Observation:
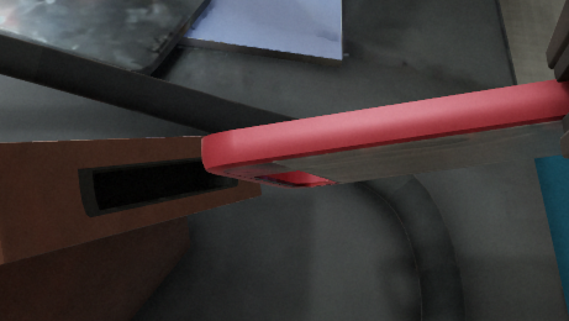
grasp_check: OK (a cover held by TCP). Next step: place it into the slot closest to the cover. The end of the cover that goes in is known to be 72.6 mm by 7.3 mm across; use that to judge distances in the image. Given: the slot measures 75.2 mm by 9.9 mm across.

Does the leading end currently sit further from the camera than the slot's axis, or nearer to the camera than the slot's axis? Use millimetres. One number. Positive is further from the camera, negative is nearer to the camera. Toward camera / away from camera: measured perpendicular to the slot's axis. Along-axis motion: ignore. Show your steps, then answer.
Leading end at [247, 169], slot at [175, 179]
Gap along the axis ≈ 26.1 mm
Pushed straight in, it lands at [159, 183]
Its miss has a component of 16.4 px nearer to the camera
Scale that way ≈ 1.85 px/mm
Offset = 16.4 / 1.85 = 8.9 mm
=> -8.9
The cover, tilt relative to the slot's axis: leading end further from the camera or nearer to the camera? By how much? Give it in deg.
nearer, 4°
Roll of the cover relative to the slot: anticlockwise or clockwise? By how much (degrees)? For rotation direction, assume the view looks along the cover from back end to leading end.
clockwise, 8°
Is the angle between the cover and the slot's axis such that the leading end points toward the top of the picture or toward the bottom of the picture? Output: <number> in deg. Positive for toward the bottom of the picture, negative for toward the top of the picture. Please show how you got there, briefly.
Leading end at [247, 169]
50 mm back along its center line: [442, 141]
If it were straight, that would be at [440, 137]
The difference has a component of 4.4 px toward the bottom of the picture
At about 4.2 px/mm, that's 4.4 / 4.2 = 1.0 mm
Its back end leans asin(1.0 / 50) = 1° that way, so its leading end points toward the top of the picture
=> -1
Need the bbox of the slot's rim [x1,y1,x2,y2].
[91, 156, 233, 212]
